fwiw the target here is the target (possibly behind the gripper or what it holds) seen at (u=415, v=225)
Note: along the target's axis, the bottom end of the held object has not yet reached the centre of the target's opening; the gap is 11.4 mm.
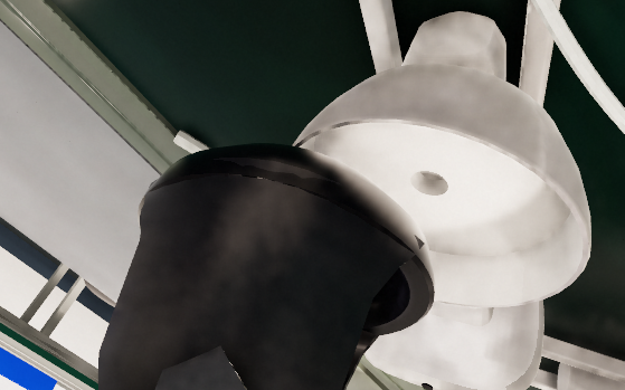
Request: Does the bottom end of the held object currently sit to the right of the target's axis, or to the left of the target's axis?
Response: Left

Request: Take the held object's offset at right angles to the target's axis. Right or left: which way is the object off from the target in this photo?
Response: It's off to the left.

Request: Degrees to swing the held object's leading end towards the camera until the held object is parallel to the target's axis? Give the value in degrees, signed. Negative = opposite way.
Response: 1
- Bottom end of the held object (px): (295, 213)
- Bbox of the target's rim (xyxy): [285, 122, 582, 301]
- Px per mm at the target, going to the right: 3.4
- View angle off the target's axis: 56°
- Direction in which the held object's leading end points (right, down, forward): [0.29, -0.76, 0.58]
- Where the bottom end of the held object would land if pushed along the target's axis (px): (308, 186)
